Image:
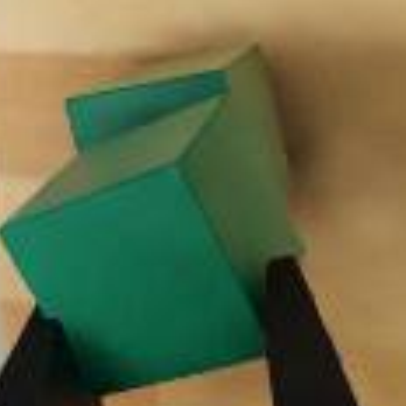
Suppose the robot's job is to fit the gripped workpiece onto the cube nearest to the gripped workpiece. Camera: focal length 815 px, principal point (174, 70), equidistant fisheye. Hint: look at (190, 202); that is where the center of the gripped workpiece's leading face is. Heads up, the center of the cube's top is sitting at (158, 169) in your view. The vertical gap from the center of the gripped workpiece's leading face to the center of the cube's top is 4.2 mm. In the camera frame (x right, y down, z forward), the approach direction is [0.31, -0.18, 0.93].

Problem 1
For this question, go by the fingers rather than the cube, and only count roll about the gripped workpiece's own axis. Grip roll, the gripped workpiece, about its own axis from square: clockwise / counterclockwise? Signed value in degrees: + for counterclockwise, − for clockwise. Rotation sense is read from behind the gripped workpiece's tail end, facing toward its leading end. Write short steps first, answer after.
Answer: Across its leading end, its midline runs from (149, 123) to (228, 276)
Square in the fingers, that would run from (164, 118) to (213, 279)
So it's rolled about 11° counterclockwise
=> 11
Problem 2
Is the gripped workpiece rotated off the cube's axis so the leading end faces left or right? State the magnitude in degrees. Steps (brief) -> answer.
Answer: Leading end at (190, 202)
20 mm back along its center line: (152, 261)
If it were straight, that would be at (147, 248)
The difference has a component of 4.6 px right
At about 6.8 px/mm, that's 4.6 / 6.8 = 0.7 mm
Its tail end leans asin(0.7 / 20) = 2° that way, so its leading end points left
=> 2° left
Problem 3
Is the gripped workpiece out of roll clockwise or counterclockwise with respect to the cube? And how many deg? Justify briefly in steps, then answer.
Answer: Across its leading end, its midline runs from (149, 123) to (228, 276)
Matched to the cube, that would run from (166, 118) to (211, 279)
So it's rolled about 12° counterclockwise
=> 12° counterclockwise
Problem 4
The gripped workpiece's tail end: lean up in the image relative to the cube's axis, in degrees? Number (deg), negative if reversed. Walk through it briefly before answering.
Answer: Leading end at (190, 202)
20 mm back along its center line: (152, 261)
If it were straight, that would be at (147, 248)
The difference has a component of 12.3 px down in the image
At about 6.5 px/mm, that's 12.3 / 6.5 = 1.9 mm
Its tail end leans asin(1.9 / 20) = 5° that way, so its leading end points up in the image
=> -5
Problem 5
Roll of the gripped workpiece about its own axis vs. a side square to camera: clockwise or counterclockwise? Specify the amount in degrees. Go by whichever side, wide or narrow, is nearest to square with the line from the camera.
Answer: 34° clockwise
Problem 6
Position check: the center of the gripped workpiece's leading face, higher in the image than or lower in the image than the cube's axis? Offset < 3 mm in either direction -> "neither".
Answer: Lower
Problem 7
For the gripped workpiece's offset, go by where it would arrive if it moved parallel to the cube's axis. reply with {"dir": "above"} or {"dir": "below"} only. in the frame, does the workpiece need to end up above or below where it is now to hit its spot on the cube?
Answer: {"dir": "above"}
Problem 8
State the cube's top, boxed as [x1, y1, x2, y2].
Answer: [60, 68, 261, 258]
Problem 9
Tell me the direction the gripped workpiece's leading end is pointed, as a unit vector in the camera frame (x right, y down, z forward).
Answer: [0.28, -0.27, 0.92]
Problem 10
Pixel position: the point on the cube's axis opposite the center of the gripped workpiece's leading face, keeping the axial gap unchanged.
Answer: (150, 176)
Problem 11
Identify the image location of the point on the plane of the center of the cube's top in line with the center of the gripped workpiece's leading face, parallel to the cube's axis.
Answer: (197, 193)
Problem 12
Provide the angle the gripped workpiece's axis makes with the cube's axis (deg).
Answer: 6
